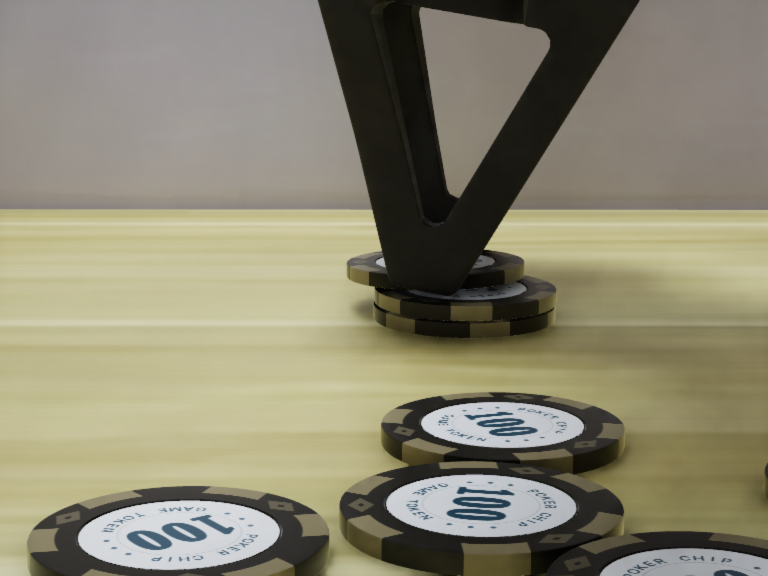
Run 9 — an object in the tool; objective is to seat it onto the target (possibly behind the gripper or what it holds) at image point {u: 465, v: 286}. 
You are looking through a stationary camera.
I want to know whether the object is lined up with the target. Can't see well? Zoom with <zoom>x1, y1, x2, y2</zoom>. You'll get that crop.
<zoom>260, 90, 660, 490</zoom>
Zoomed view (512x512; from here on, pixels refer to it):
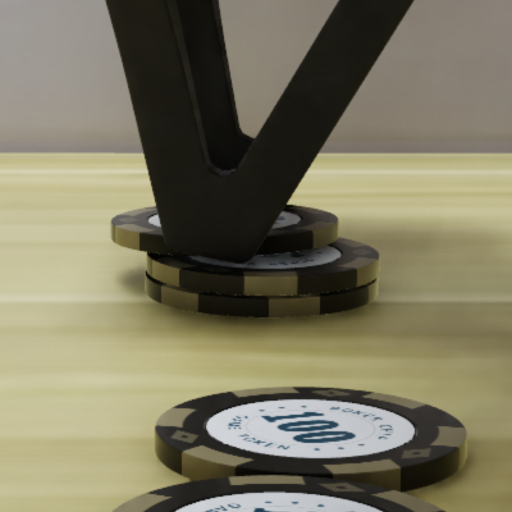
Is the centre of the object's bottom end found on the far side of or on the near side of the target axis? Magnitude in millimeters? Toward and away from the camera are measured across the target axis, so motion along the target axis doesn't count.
Far side, 8.8 mm
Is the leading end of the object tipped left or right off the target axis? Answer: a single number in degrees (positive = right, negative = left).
1
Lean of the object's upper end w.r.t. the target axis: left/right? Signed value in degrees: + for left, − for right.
1
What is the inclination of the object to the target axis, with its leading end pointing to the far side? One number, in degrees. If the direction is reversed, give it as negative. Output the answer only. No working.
-1
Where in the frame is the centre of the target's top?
(262,252)
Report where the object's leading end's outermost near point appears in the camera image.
(223,257)
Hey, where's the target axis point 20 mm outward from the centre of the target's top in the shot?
(264,137)
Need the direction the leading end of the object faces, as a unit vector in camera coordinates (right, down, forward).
[0.01, 0.98, 0.17]
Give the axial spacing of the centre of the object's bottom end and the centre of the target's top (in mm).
0.8 mm
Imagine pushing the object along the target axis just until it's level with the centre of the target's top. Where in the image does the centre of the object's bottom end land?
(224,241)
